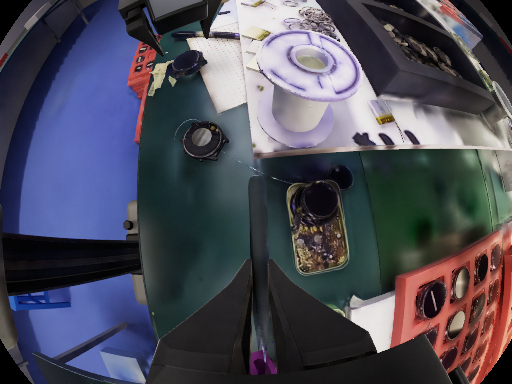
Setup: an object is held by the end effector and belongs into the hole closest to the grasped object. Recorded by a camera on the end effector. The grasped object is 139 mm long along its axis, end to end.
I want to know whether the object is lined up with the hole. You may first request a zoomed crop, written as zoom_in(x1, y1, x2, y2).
zoom_in(190, 280, 290, 380)
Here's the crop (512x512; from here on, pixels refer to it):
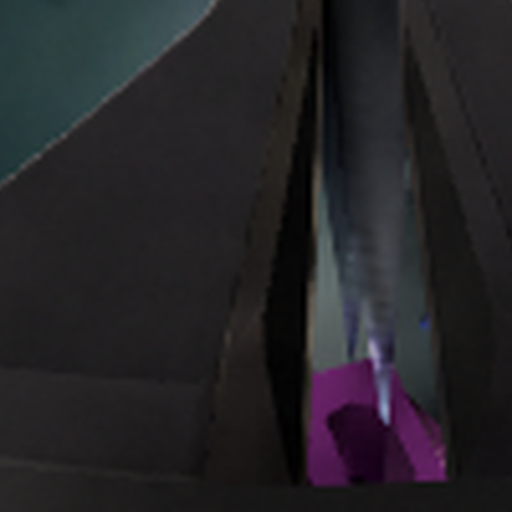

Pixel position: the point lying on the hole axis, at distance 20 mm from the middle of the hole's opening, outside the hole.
[371, 396]

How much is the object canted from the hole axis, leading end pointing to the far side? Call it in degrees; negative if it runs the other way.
-8

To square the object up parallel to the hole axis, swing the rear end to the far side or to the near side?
Near side

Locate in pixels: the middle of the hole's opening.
[370, 448]

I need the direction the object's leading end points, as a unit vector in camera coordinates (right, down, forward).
[0.03, 0.99, 0.17]

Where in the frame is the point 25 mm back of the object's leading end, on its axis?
[366, 297]

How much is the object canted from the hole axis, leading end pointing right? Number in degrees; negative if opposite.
1

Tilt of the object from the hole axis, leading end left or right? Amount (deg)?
1° right

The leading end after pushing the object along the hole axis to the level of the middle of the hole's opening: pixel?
[368, 395]

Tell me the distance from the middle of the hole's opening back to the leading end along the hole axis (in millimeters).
2

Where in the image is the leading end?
[368, 390]

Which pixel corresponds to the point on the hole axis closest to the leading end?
[370, 443]

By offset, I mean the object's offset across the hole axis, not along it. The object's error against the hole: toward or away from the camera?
Away

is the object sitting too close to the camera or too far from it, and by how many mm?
too far from the camera, 10 mm
